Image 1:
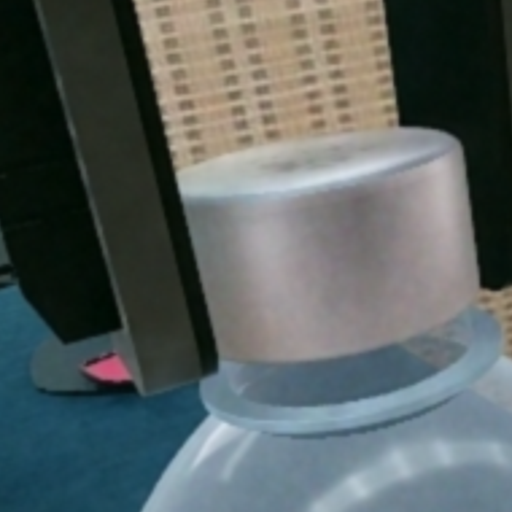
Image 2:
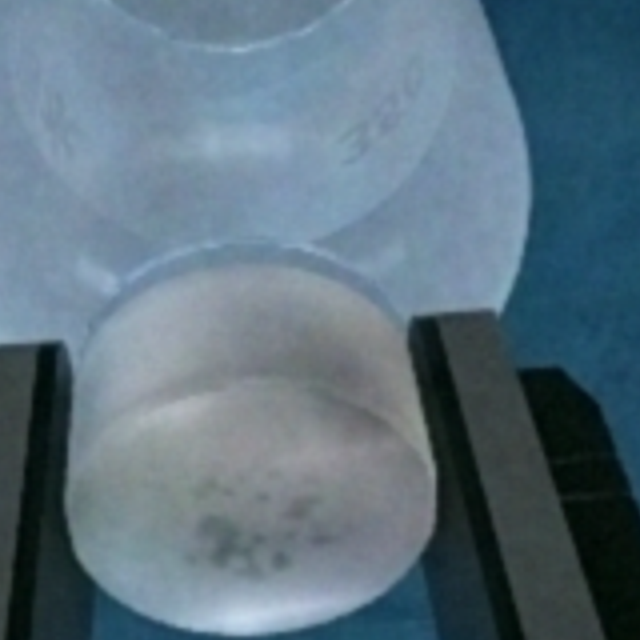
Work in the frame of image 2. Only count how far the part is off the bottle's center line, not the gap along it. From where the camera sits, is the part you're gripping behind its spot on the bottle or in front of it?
In front
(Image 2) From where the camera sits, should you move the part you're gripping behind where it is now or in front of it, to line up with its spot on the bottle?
Behind
